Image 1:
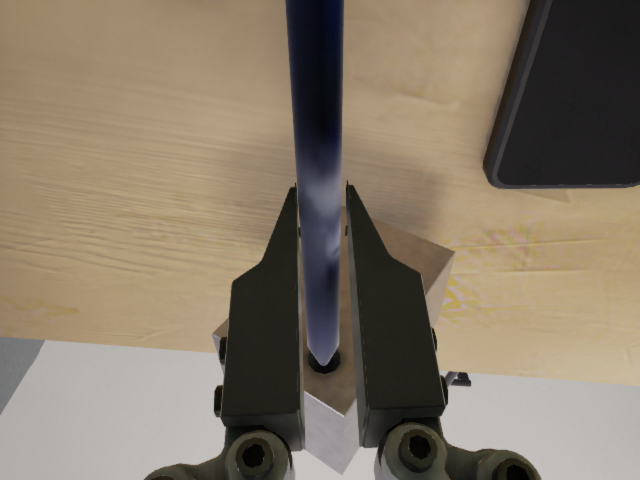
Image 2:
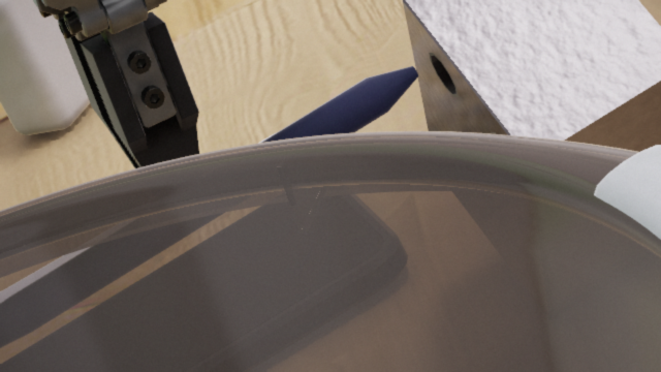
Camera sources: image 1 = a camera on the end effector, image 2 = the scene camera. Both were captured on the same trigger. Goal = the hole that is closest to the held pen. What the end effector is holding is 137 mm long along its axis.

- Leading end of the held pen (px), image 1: [323, 361]
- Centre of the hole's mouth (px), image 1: [324, 359]
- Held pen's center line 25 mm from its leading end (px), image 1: [322, 318]
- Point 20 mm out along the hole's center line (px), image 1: [323, 326]
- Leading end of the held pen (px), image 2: [415, 71]
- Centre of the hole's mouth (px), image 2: [443, 74]
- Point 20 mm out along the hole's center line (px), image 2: [381, 112]
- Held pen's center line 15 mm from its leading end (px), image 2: [368, 99]
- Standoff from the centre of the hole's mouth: 6.7 mm
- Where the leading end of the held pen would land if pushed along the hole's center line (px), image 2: [436, 58]
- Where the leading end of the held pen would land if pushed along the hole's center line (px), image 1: [323, 372]

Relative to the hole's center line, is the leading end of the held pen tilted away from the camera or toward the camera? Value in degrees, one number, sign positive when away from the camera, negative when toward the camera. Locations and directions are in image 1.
0

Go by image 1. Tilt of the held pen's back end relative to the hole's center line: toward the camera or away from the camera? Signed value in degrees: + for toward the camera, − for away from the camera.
0

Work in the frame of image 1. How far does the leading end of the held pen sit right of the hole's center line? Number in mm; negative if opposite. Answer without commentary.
-0.2

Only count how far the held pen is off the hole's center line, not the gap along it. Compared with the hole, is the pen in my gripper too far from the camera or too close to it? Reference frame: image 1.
It's too close to the camera.

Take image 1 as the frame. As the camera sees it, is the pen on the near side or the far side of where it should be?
the near side
